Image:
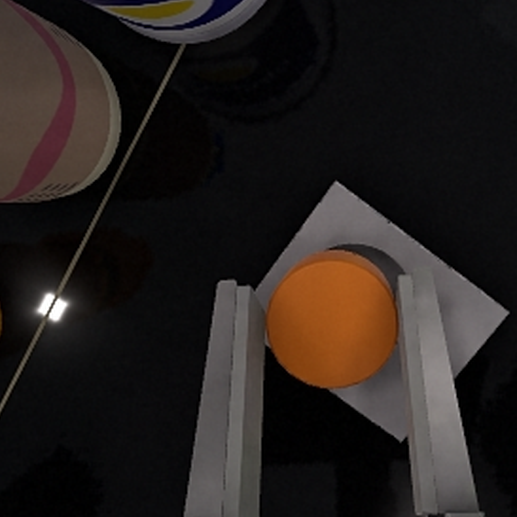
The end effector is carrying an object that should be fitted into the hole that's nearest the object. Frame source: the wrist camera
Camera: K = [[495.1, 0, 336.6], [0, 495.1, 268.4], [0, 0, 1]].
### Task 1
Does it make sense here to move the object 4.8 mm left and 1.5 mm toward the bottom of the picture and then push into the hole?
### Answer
No. That move goes the wrong way. Shift the object 4.8 mm right and 1.5 mm toward the bottom of the picture. Then push it straight in.
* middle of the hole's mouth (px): [352, 304]
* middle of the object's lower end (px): [334, 309]
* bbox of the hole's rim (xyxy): [292, 243, 413, 362]
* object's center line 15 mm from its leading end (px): [332, 323]
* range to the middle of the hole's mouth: 14.8 cm
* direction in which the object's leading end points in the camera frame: [0.04, -0.15, 0.99]
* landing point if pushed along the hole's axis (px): [336, 299]
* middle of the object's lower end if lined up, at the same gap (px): [352, 314]
